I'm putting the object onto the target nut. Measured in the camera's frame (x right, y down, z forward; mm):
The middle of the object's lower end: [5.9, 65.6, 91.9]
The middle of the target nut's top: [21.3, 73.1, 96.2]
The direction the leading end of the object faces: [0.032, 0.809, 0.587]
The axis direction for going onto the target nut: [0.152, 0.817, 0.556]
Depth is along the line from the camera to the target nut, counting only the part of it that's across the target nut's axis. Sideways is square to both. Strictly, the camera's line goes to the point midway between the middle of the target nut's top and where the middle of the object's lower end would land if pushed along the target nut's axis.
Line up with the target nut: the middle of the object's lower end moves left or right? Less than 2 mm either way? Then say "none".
Right
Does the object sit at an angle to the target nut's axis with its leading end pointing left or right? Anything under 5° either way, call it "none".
Left
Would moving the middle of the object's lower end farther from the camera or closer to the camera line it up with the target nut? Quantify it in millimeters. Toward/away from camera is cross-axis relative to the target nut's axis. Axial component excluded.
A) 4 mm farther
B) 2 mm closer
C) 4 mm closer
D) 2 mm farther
B
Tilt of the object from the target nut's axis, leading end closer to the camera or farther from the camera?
Farther
